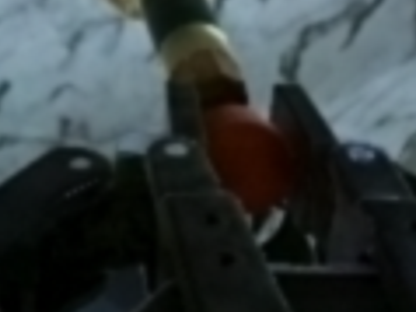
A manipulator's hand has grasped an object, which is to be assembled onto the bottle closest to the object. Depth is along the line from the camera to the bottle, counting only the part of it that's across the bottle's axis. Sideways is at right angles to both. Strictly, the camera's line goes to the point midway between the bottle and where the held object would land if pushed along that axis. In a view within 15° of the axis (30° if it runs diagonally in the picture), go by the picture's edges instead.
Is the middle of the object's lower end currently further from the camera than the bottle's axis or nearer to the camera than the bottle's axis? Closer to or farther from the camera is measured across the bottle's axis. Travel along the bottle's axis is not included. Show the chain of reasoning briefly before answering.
Leading end at [231, 146], bottle at [215, 103]
Gap along the axis ≈ 11.0 mm
Pushed straight on, it lands at [220, 119]
Its miss has a component of 17.0 px further from the camera
Scale that way ≈ 2.82 px/mm
Offset = 17.0 / 2.82 = 6.0 mm
Final answer: Further
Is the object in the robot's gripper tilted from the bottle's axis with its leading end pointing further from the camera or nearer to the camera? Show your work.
Leading end at [231, 146]
20 mm back along its center line: [246, 176]
If it were straight, that would be at [254, 204]
The difference has a component of 23.5 px nearer to the camera
At about 2.97 px/mm, that's 23.5 / 2.97 = 7.9 mm
Its back end leans asin(7.9 / 20) = 23° that way, so its leading end points further from the camera
Final answer: Further
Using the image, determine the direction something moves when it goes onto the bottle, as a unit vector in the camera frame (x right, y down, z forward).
[-0.16, -0.56, 0.82]
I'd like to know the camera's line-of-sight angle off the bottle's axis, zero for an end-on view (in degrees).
41
